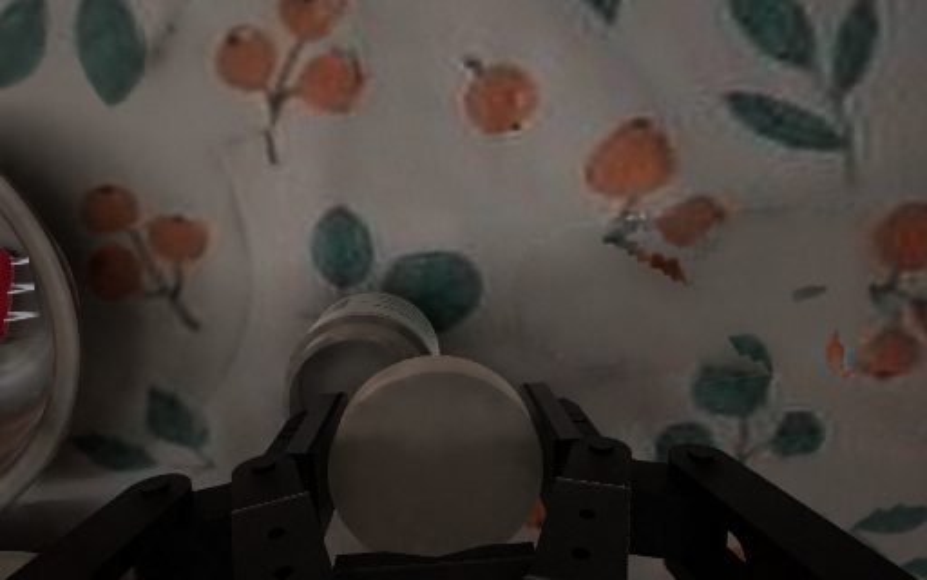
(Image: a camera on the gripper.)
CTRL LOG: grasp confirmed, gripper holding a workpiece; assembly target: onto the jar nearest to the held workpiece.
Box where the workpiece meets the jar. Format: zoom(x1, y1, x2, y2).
zoom(170, 50, 700, 580)
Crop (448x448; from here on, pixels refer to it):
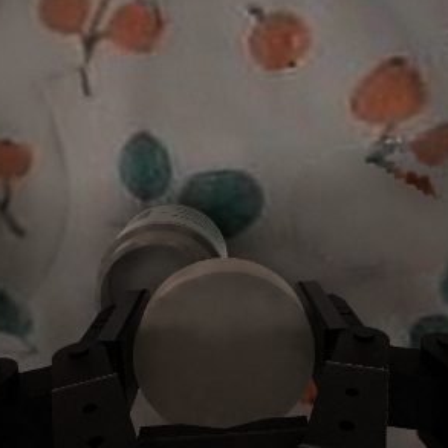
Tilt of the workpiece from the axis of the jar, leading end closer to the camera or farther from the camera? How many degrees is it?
0°
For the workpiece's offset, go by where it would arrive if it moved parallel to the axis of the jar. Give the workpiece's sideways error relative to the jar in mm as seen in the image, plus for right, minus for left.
+23 mm
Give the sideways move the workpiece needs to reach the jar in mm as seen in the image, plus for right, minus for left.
-23 mm
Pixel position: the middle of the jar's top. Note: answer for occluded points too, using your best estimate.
(158, 299)
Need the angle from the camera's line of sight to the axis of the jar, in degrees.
24
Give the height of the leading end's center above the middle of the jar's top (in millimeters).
19
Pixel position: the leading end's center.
(224, 337)
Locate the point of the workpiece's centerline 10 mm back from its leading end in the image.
(224, 355)
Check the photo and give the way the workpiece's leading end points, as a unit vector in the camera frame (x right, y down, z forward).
[-0.05, -0.20, 0.98]
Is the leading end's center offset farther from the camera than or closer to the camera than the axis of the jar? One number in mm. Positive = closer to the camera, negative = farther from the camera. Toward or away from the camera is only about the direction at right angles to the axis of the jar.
-1
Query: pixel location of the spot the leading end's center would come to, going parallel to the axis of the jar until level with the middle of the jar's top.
(224, 310)
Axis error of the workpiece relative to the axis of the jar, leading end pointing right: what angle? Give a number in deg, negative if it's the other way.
0
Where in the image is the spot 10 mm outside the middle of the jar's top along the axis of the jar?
(154, 312)
